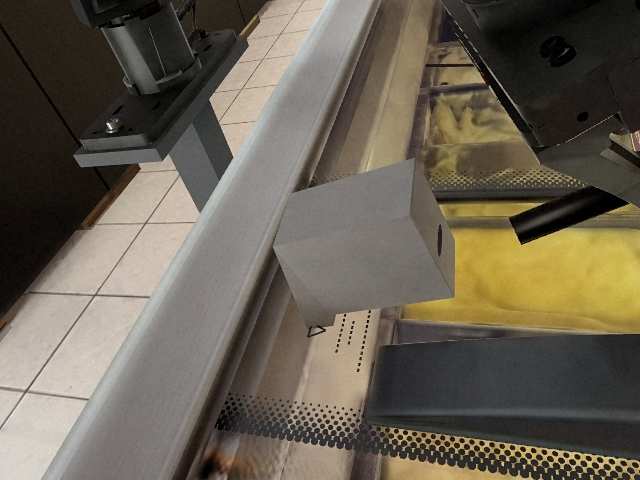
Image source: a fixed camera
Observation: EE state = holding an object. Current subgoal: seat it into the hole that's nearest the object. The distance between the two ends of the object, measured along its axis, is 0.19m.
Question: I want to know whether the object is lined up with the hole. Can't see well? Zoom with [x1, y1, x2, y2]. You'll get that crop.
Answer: [350, 110, 640, 400]
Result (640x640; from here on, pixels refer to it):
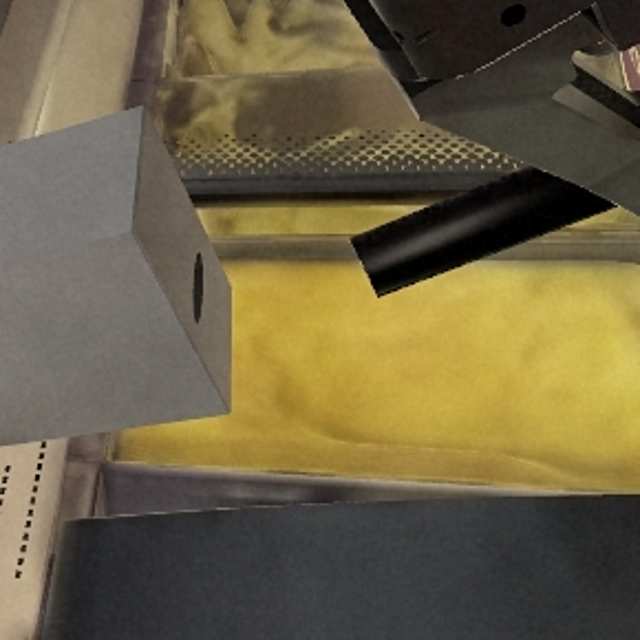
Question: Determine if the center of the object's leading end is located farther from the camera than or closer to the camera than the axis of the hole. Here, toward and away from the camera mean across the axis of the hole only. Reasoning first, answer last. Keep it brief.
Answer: Leading end at (362, 267), hole at (198, 287)
Gap along the axis ≈ 29.1 mm
Pushed straight in, it lands at (204, 298)
Its miss has a component of 3.5 px farther from the camera
Scale that way ≈ 1.33 px/mm
Offset = 3.5 / 1.33 = 2.6 mm
=> farther
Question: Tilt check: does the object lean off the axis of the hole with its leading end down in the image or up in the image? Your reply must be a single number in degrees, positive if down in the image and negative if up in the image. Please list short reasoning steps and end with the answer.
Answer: Leading end at (362, 267)
30 mm back along its center line: (538, 198)
If it were straight, that would be at (552, 230)
The difference has a component of 33.9 px up in the image
At about 5.95 px/mm, that's 33.9 / 5.95 = 5.7 mm
Its tail end leans asin(5.7 / 30) = 11° that way, so its leading end points down in the image
=> 11
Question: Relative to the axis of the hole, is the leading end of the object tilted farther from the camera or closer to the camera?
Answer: closer
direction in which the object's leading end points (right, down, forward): [-0.87, 0.38, 0.32]
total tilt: 14 degrees
